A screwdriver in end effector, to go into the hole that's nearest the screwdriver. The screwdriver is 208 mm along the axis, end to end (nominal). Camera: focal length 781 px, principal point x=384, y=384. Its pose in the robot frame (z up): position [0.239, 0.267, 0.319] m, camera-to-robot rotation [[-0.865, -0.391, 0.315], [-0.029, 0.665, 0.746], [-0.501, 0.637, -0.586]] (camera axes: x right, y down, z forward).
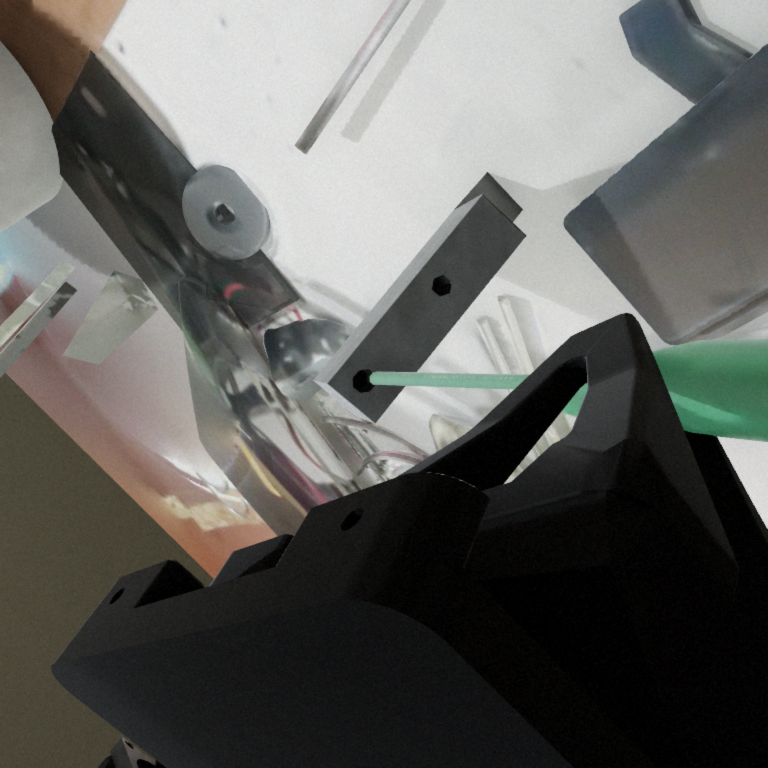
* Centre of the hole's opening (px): x=364, y=380
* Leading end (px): x=375, y=377
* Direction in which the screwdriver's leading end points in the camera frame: [-0.37, -0.02, 0.93]
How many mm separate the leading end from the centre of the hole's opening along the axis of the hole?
Unclear when looking along the axis: about 9 to 42 mm. A side view would settle it.
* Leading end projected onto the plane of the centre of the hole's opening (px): x=366, y=376
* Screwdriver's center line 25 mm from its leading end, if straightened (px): x=390, y=379
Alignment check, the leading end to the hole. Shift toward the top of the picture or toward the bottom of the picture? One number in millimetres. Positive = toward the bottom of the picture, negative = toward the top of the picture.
1.6
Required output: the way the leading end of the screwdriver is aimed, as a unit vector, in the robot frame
[0.62, 0.69, -0.38]
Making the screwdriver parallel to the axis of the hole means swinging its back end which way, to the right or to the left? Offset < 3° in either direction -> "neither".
Left
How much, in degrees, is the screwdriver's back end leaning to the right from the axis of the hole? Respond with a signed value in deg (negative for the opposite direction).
8
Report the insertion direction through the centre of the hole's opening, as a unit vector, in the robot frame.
[0.52, 0.71, -0.48]
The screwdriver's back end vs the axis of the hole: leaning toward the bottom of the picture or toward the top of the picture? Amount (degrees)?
Up, 1°
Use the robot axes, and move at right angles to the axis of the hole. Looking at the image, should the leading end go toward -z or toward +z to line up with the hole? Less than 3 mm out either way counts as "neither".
neither
